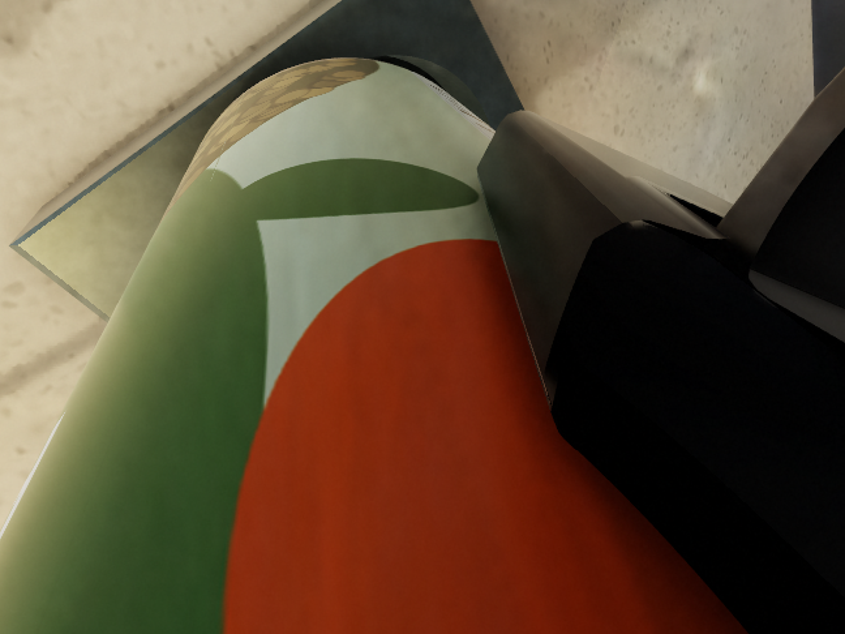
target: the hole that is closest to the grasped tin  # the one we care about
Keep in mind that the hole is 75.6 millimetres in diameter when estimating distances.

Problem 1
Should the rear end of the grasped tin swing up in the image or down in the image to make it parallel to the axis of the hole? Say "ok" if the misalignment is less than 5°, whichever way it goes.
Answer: Up
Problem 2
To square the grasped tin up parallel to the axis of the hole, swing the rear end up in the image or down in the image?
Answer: Up
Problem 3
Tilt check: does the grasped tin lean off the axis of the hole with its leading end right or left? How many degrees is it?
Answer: Right, 13°
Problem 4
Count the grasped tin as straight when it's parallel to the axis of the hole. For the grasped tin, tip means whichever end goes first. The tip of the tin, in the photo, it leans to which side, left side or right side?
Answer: right
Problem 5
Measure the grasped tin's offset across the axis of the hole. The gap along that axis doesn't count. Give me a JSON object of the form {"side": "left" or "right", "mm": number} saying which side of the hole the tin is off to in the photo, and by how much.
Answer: {"side": "left", "mm": 20.7}
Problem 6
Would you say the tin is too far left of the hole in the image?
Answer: Yes
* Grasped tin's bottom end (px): (345, 205)
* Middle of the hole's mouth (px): (393, 183)
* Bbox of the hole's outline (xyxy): [267, 55, 495, 300]
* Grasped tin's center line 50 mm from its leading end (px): (382, 364)
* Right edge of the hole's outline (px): (495, 170)
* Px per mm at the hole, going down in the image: 3.2
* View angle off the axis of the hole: 31°
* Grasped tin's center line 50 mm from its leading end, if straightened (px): (457, 305)
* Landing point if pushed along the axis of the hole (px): (327, 188)
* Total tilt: 16°
